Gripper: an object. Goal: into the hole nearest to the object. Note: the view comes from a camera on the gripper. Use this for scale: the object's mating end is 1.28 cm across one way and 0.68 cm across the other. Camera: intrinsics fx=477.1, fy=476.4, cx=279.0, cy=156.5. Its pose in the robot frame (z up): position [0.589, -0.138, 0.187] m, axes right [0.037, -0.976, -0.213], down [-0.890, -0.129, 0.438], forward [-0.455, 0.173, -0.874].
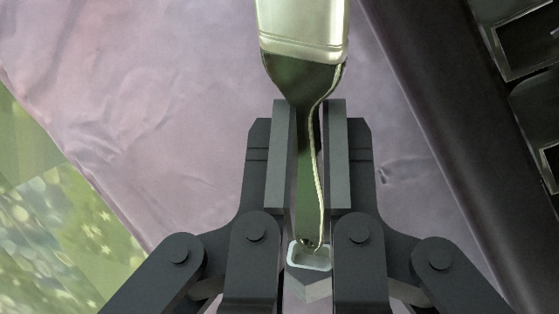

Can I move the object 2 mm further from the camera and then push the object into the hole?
No. That move goes the wrong way. Tilt the object's rear end 5° nearer to the camera, pivoting on its leading end. Twist it 11° anticlockwise, as seen from its rear end. Shift the object 2 mm nearer to the camera. Then guide it straight in.

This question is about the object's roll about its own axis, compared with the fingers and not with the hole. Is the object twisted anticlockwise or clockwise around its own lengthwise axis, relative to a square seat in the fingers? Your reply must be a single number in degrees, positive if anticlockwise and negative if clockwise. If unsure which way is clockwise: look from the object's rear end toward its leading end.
-19

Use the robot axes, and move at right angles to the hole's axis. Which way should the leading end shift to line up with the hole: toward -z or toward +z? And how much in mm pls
2 mm +z

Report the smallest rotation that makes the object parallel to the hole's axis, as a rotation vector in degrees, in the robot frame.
[1, -5, -1]

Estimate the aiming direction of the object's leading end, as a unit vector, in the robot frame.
[-0.91, -0.02, -0.41]

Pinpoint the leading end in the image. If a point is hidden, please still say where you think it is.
(310, 248)

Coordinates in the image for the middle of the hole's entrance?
(310, 255)

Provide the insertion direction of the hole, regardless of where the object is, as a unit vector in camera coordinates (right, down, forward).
[0.07, 0.57, 0.82]

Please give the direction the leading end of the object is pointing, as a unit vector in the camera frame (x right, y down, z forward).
[0.07, 0.64, 0.77]

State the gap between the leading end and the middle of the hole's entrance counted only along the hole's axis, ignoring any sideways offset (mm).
2

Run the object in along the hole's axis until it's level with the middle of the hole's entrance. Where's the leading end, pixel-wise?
(310, 251)
